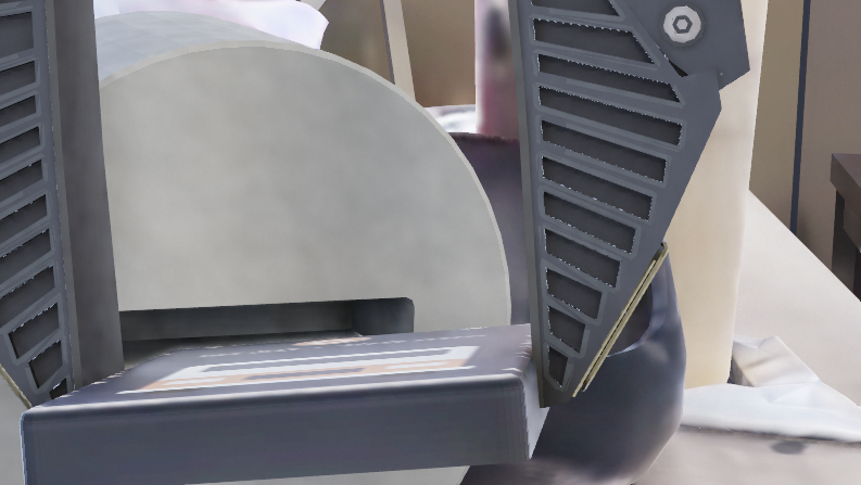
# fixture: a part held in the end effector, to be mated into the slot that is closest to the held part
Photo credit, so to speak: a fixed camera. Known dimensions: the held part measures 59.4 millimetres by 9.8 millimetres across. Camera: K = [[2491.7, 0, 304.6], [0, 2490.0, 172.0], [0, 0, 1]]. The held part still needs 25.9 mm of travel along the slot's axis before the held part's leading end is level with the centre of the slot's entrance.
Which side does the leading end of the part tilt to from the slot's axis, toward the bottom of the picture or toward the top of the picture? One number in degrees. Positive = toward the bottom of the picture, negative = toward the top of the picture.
9
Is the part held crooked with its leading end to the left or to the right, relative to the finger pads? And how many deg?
0°
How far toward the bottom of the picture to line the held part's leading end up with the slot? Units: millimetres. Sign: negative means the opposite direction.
0.7
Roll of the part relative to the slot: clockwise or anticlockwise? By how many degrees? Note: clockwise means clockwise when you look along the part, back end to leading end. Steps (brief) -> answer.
Across its leading end, its midline runs from [357, 336] to [362, 400]
Matched to the slot, that would run from [360, 335] to [359, 400]
So it's rolled about 6° anticlockwise
So: Anticlockwise, 6°
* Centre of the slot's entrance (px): [237, 340]
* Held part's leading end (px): [360, 368]
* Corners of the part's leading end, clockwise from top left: [169, 349], [549, 321], [554, 386], [174, 413]
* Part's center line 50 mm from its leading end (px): [317, 399]
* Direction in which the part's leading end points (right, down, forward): [0.13, 0.00, 0.99]
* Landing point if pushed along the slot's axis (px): [301, 331]
